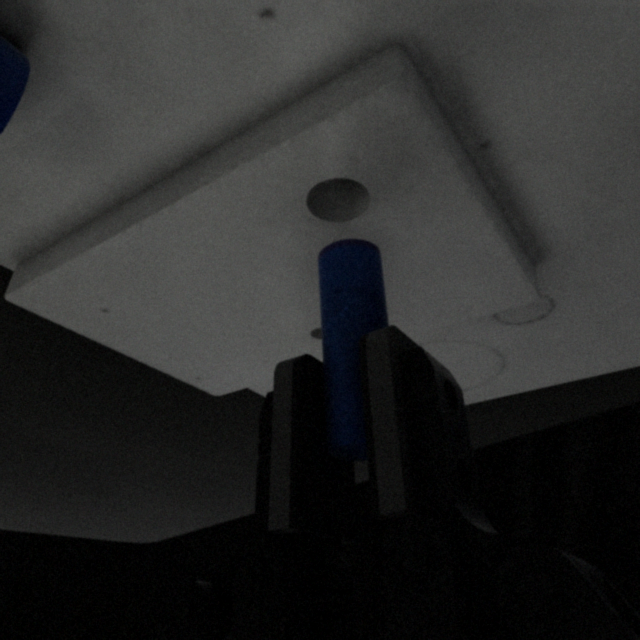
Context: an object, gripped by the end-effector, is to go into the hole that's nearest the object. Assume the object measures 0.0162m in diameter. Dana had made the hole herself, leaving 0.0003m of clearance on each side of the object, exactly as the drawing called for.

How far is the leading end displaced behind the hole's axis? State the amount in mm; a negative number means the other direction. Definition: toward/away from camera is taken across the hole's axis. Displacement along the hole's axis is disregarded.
+3
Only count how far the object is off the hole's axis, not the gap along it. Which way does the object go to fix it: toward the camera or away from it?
Toward the camera, 3 mm.
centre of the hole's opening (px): (338, 201)
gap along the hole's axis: 16 mm
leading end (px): (349, 255)
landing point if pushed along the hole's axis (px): (347, 208)
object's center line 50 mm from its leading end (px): (364, 445)
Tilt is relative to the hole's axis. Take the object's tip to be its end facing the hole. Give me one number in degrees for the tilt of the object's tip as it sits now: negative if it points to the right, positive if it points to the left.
+2°
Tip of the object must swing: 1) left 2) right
2
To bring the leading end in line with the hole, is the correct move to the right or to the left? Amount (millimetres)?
left, 2 mm
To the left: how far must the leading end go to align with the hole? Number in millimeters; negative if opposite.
+2
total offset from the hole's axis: 4 mm
